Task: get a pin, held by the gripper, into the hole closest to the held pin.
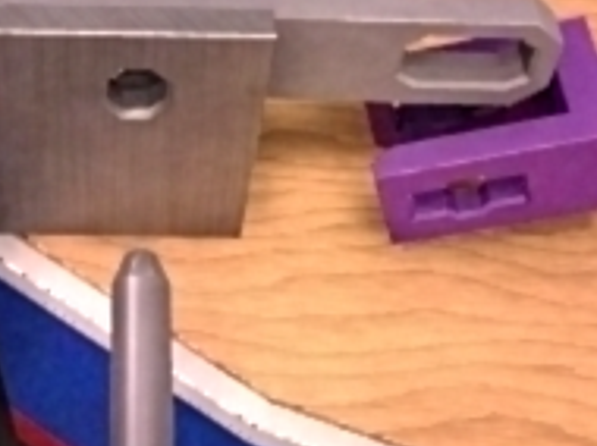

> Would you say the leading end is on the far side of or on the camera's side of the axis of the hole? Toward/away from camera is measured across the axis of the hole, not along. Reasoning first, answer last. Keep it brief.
Leading end at [140, 254], hole at [137, 93]
Gap along the axis ≈ 32.1 mm
Pushed straight in, it lands at [137, 80]
Its miss has a component of 13.2 px towards the camera
Scale that way ≈ 4.33 px/mm
Offset = 13.2 / 4.33 = 3.0 mm
So: Camera's side
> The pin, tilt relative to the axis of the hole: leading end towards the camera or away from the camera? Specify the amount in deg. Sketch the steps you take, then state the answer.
Leading end at [140, 254]
20 mm back along its center line: [141, 393]
If it were straight, that would be at [143, 383]
The difference has a component of 12.2 px away from the camera
At about 3.89 px/mm, that's 12.2 / 3.89 = 3.1 mm
Its rear end leans asin(3.1 / 20) = 9° that way, so its leading end points towards the camera
So: Towards, 9 deg
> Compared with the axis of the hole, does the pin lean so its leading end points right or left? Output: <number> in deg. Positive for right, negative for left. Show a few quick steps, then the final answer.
Leading end at [140, 254]
20 mm back along its center line: [141, 393]
If it were straight, that would be at [143, 383]
The difference has a component of 2.1 px left
At about 7.76 px/mm, that's 2.1 / 7.76 = 0.3 mm
Its rear end leans asin(0.3 / 20) = 1° that way, so its leading end points right
So: 1
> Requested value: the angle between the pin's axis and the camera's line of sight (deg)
64 deg
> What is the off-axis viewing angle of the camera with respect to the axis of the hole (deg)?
49 deg
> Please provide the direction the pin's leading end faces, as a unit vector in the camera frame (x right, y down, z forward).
[0.02, -0.85, 0.53]
